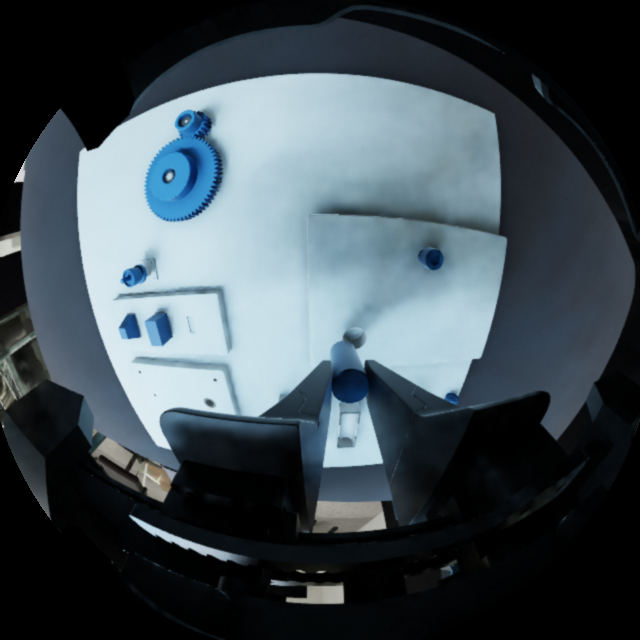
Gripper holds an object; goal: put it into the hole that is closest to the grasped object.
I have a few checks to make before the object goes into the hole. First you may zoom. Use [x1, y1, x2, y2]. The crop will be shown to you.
[250, 300, 410, 460]
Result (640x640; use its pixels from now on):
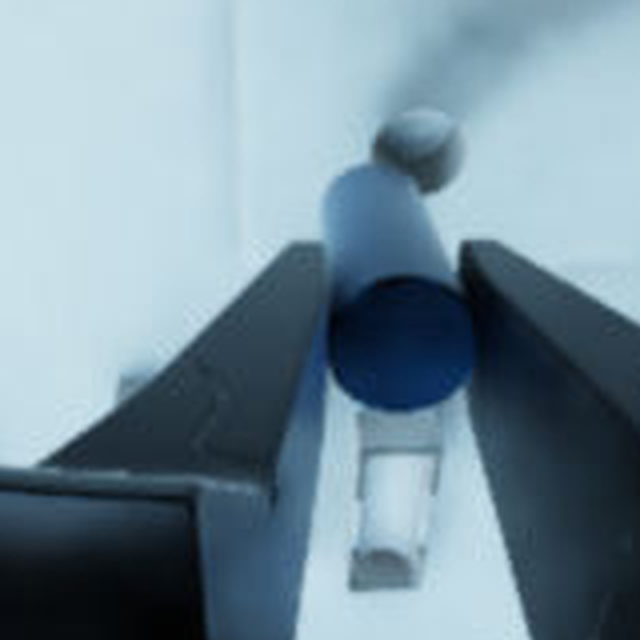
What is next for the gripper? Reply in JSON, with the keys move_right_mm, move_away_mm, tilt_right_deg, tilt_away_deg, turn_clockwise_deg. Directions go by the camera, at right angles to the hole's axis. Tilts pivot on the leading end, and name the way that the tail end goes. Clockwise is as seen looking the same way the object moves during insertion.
{"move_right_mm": 9.7, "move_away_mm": 2.9, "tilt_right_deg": -2, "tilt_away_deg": 15, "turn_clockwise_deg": 0}
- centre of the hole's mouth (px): (418, 154)
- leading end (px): (371, 213)
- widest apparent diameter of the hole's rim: 96 px
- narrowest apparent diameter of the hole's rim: 84 px
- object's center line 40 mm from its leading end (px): (396, 314)
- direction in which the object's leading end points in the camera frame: [0.03, -0.15, 0.99]
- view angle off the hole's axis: 29°
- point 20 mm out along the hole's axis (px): (437, 215)
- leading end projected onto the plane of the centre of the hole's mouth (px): (360, 153)
